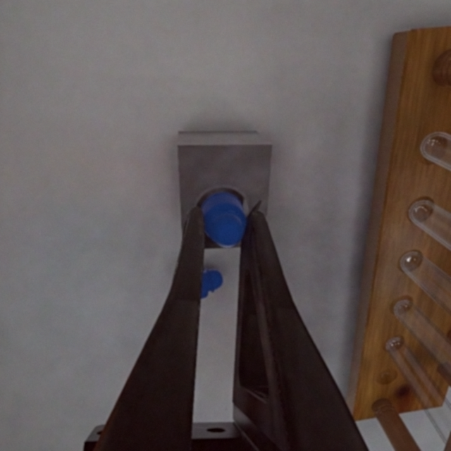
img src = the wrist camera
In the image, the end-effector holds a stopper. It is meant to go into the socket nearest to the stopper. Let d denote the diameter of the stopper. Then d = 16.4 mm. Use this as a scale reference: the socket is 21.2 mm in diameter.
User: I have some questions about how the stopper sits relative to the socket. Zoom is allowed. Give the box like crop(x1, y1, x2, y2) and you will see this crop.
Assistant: crop(160, 150, 260, 250)
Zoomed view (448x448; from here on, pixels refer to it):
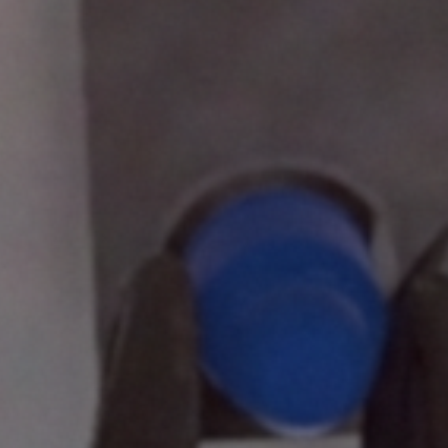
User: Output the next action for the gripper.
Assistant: Move the stopper 1.9 mm away from the viewer. Then slide it straight in.
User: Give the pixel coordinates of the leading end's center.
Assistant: [277, 282]
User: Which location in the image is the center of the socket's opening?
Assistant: [277, 282]
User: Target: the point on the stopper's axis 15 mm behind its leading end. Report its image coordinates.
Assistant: [299, 357]
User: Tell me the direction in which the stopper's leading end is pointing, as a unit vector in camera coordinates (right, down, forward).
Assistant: [-0.12, -0.41, 0.90]
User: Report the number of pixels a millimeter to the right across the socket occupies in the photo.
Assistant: 11.4
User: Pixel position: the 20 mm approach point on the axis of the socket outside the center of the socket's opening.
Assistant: [305, 386]
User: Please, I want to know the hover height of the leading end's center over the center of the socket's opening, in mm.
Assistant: 4.1
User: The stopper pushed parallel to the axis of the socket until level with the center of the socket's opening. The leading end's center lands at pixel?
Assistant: [272, 263]
